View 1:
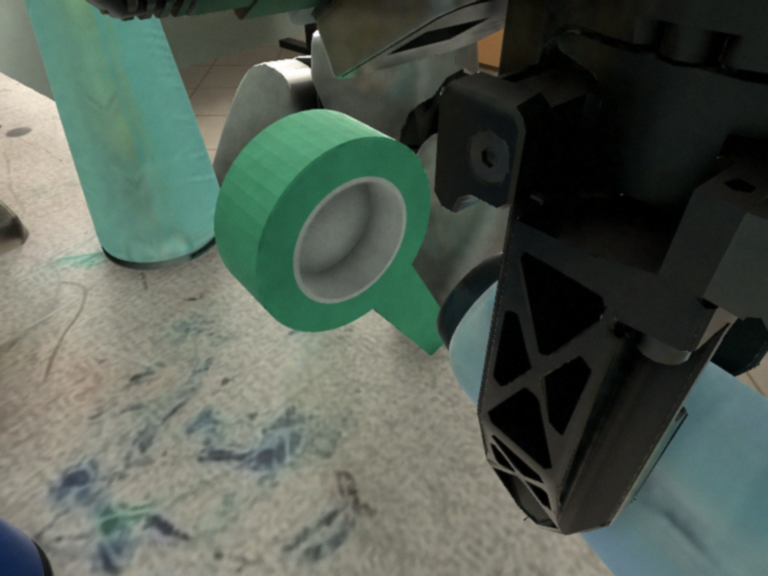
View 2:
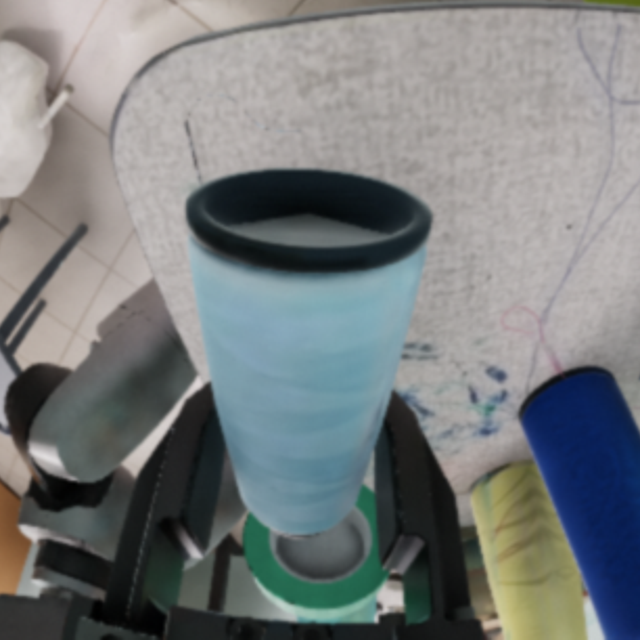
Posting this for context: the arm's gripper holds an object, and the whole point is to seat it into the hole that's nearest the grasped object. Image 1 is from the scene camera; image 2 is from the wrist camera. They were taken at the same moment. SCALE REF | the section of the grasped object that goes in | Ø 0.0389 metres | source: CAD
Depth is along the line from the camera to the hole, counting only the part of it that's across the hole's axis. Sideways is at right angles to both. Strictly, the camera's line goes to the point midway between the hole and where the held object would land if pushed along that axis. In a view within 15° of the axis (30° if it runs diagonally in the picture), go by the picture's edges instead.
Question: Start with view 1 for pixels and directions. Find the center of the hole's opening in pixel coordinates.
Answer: (353, 243)
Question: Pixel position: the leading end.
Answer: (474, 293)
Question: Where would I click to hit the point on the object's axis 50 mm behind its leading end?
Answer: (638, 441)
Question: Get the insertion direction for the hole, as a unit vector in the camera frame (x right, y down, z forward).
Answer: [-0.64, -0.50, 0.58]
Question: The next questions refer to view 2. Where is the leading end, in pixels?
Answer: (298, 505)
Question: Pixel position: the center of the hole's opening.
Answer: (320, 536)
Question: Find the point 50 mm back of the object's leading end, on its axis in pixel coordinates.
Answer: (300, 405)
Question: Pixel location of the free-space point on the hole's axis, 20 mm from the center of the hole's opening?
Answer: (320, 520)
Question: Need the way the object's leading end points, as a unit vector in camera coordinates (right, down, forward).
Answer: [-0.08, 0.92, 0.39]
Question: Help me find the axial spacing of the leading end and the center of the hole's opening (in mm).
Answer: 42 mm
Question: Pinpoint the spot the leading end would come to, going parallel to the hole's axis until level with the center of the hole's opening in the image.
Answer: (301, 544)
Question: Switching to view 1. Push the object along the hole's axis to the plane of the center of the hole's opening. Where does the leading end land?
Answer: (373, 224)
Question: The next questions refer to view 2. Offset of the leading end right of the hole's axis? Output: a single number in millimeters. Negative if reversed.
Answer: -8
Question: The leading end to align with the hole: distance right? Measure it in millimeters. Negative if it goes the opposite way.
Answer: 8
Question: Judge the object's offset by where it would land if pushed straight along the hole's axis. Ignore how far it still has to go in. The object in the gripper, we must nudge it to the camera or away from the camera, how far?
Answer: Away from the camera, 3 mm.
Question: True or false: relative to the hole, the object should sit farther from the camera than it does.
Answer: True
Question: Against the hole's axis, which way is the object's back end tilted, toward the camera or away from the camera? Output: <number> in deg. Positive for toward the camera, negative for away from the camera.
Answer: -9
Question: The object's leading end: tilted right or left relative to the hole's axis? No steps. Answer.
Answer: Left
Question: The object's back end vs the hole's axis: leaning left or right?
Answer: Right
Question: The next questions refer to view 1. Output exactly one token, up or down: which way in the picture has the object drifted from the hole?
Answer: up
